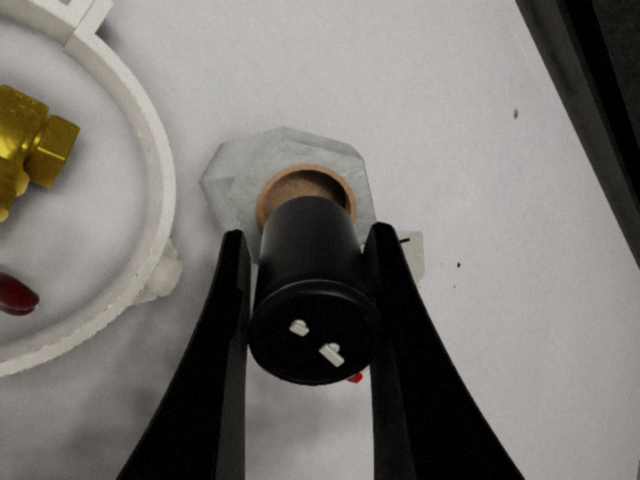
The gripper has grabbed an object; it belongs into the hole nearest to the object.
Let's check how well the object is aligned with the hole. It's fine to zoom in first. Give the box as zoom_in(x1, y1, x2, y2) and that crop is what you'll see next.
zoom_in(160, 110, 480, 430)
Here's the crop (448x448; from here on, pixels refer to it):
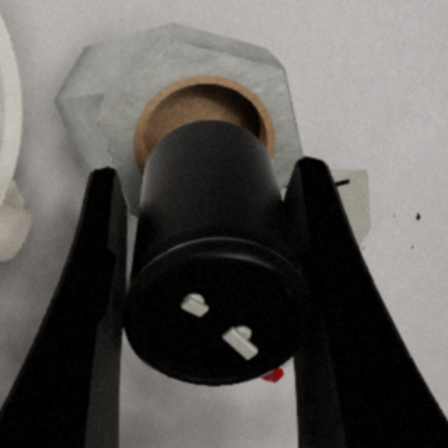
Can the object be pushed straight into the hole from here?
No. Swing the object's rear end 4° right and 7° closer to the camera, pivoting on its leading end. Then push it straight in.
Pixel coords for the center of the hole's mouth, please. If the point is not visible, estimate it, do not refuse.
(205, 145)
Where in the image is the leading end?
(209, 175)
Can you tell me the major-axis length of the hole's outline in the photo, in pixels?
126
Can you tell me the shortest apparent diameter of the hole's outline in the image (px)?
118
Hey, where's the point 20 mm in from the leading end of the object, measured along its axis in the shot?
(212, 230)
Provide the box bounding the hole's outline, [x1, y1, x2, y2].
[141, 83, 267, 202]
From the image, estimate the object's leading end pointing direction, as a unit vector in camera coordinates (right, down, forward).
[-0.05, -0.52, 0.85]
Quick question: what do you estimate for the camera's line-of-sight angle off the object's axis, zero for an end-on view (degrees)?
31
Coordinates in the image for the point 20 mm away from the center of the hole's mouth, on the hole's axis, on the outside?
(212, 177)
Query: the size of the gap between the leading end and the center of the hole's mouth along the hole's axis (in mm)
18
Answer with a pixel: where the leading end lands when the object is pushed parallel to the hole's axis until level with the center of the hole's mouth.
(203, 146)
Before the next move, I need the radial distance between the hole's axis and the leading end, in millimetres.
1
